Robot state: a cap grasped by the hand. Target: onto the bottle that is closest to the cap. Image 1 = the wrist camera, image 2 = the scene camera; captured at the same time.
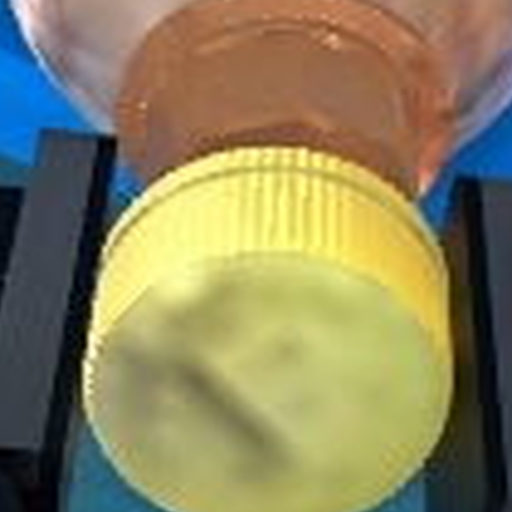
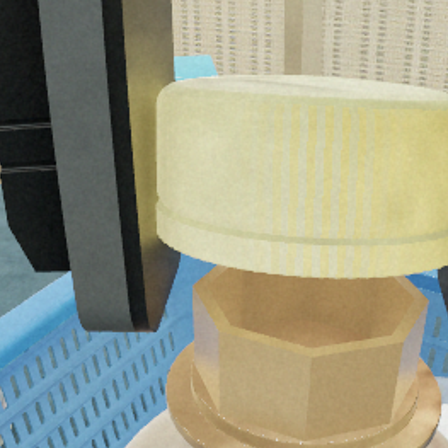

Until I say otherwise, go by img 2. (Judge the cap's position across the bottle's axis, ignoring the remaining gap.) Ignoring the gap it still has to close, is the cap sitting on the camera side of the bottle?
Yes

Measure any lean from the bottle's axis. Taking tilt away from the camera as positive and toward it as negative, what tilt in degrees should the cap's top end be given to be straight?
-9°
